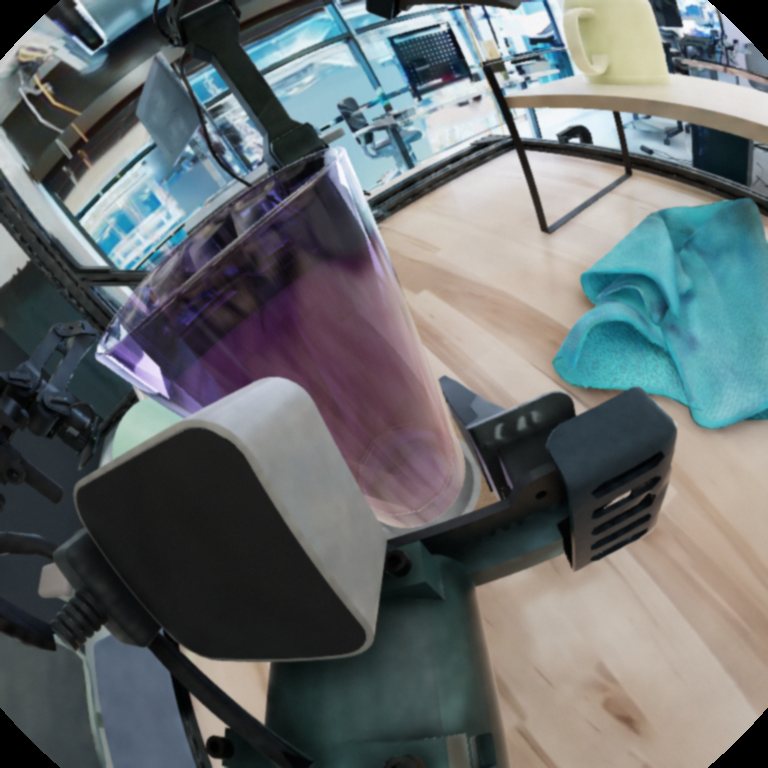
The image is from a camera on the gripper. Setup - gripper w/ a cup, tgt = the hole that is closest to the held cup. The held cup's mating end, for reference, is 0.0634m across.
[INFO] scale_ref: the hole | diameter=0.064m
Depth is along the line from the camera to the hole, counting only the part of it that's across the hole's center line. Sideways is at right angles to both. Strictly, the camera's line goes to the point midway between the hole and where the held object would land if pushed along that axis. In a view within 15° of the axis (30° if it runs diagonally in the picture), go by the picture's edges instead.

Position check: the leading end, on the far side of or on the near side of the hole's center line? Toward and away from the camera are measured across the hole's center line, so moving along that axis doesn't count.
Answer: far side

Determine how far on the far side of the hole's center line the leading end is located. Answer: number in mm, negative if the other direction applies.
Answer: 3.3

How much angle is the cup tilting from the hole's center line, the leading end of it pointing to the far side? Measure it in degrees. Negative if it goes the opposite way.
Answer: -0.3

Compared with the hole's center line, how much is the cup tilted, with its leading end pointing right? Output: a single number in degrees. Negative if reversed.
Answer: 0.0

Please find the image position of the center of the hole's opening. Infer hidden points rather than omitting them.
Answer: (418, 485)

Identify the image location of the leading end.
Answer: (412, 475)

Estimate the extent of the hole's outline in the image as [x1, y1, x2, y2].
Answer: [369, 436, 473, 539]

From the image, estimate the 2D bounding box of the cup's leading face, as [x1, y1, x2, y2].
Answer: [363, 429, 465, 528]

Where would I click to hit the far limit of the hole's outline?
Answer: (389, 452)

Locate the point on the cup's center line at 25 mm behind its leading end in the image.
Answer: (394, 456)

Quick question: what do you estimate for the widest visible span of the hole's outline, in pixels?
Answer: 111

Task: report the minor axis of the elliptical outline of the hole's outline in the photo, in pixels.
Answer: 95

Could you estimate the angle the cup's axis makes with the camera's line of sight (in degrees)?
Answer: 32.0

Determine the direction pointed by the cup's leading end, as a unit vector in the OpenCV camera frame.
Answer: [0.42, 0.59, 0.68]

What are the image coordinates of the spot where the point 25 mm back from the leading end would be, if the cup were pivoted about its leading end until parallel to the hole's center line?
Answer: (394, 456)

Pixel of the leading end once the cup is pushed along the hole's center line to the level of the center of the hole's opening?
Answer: (416, 480)

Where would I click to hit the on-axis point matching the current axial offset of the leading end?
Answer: (414, 480)
